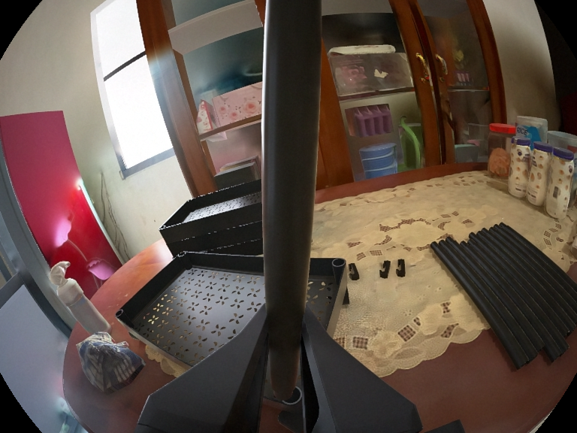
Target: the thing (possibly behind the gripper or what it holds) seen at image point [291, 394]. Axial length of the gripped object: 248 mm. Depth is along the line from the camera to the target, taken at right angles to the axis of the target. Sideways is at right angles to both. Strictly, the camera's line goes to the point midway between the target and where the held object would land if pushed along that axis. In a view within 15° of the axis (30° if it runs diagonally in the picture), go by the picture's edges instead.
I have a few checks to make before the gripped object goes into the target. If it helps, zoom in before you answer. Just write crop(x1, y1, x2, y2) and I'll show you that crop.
crop(230, 333, 330, 433)
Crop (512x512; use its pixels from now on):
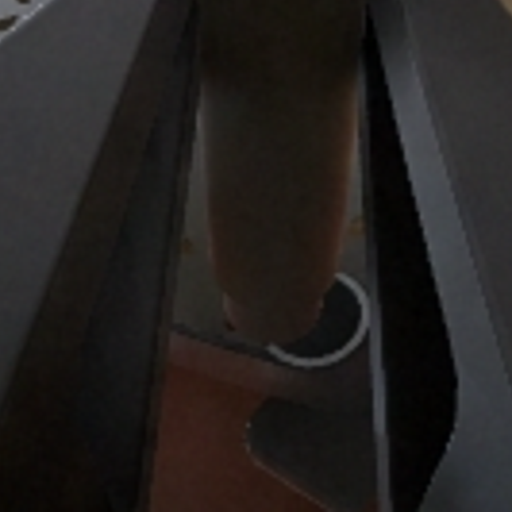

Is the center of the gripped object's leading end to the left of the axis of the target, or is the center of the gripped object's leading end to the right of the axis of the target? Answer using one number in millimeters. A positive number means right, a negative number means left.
-3.7

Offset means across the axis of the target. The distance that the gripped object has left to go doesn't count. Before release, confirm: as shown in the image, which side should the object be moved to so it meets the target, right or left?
Right

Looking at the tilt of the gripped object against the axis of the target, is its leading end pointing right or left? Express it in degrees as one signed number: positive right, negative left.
-14

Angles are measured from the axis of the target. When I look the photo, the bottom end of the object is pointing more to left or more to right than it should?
left

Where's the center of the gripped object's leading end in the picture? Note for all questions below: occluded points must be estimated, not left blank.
[273, 305]

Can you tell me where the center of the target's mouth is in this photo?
[313, 316]

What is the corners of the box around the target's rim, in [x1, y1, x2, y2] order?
[268, 277, 359, 356]

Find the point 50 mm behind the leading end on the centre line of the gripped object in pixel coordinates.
[277, 144]

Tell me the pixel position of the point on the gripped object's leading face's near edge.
[298, 340]

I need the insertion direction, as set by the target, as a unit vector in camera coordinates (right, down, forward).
[0.24, 0.88, 0.40]

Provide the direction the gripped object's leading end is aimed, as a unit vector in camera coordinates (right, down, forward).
[-0.03, 0.92, 0.39]

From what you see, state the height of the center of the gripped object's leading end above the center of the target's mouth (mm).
11.2 mm

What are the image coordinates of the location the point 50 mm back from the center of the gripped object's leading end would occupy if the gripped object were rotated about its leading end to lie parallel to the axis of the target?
[156, 154]

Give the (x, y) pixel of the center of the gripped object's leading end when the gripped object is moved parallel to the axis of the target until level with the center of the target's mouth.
[292, 329]
